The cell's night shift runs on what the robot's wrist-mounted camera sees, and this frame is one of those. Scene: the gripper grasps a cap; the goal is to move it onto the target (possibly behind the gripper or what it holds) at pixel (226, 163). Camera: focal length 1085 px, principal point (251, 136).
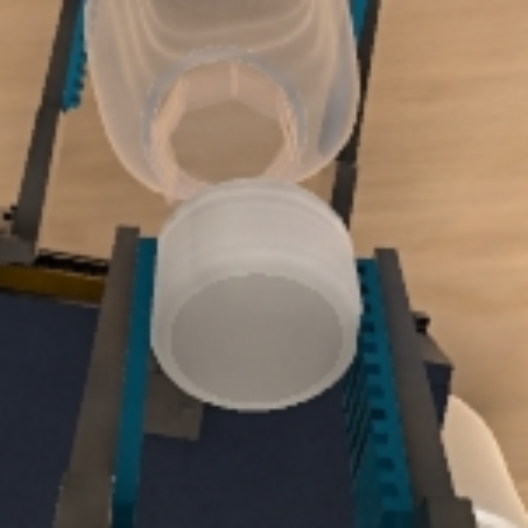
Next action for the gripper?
Swing the cap's rear end 11 degrees towards the camera, pivoting on its leading end. Move the cap 4 mm left and 8 mm towards the camera. Then push it straight on.
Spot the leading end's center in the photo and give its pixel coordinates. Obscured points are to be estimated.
(253, 251)
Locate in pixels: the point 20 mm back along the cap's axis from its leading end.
(256, 333)
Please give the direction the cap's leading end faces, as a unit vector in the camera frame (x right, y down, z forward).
[-0.02, -0.53, 0.85]
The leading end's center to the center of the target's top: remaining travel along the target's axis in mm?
20 mm
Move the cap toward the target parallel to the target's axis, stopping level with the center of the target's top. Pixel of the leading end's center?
(250, 202)
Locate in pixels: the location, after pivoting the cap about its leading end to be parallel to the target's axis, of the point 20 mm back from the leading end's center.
(256, 311)
